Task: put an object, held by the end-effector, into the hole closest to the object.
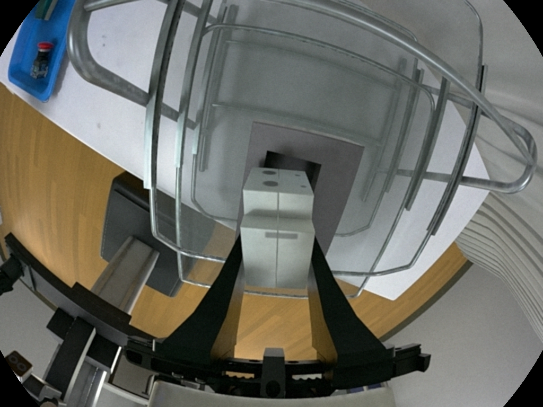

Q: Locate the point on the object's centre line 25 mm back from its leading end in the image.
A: (277, 237)

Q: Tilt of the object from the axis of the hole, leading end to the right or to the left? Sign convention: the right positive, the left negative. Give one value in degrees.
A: 5

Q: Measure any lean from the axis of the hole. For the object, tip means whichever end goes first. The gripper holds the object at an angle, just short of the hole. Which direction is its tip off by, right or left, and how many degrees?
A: Right, 5 degrees

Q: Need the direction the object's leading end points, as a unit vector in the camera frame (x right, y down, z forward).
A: [0.03, -0.50, 0.87]

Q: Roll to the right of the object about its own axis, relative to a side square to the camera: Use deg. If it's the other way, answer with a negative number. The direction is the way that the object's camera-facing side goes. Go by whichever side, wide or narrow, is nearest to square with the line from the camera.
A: 1

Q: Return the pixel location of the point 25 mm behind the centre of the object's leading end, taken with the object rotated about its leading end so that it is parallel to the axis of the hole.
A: (280, 235)

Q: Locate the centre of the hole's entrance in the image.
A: (283, 206)

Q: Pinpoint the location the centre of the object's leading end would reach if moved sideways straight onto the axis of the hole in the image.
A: (284, 211)

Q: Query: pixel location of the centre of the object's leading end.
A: (277, 214)

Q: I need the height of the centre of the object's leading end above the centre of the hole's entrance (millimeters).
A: 7 mm

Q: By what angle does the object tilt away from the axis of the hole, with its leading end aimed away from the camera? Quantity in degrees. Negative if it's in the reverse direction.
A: -3

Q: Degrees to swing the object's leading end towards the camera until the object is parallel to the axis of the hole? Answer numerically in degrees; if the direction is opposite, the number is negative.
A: -3

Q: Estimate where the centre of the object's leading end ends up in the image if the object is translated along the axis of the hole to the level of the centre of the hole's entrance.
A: (276, 210)

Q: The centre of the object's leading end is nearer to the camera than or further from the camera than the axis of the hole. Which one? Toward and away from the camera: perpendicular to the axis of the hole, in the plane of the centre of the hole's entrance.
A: further

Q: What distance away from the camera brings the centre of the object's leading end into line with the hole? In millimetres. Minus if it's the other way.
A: -2

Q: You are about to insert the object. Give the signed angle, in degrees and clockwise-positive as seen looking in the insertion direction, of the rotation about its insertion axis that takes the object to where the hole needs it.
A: +11°

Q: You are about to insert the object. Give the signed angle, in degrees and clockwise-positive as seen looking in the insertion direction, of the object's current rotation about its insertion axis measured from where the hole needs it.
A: -11°
